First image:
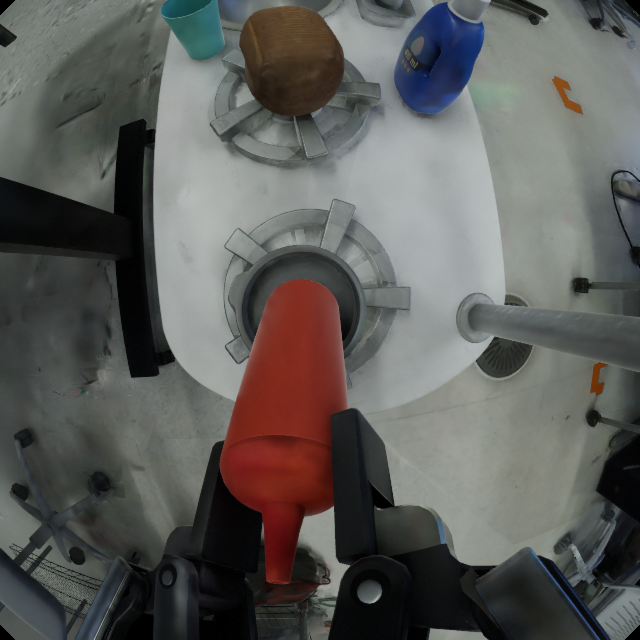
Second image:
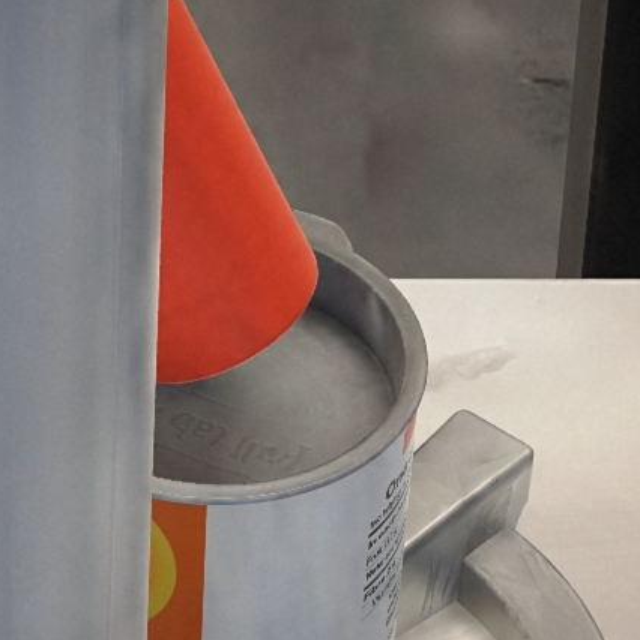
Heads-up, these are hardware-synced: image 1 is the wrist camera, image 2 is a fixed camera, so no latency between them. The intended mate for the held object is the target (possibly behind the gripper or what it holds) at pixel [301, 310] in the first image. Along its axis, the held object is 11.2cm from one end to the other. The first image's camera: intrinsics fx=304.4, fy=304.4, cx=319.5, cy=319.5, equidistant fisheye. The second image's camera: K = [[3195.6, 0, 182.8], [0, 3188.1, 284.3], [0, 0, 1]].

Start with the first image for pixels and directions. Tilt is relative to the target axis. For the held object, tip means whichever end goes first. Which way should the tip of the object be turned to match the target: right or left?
Left

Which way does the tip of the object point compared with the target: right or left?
Right

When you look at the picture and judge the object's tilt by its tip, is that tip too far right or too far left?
The tip is too far right.

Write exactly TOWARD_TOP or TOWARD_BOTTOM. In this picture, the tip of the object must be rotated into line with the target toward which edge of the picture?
TOWARD_BOTTOM

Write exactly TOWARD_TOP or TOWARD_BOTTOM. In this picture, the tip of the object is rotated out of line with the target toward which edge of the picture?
TOWARD_TOP

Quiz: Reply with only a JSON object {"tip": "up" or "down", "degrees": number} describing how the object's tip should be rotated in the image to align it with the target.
{"tip": "down", "degrees": 26}
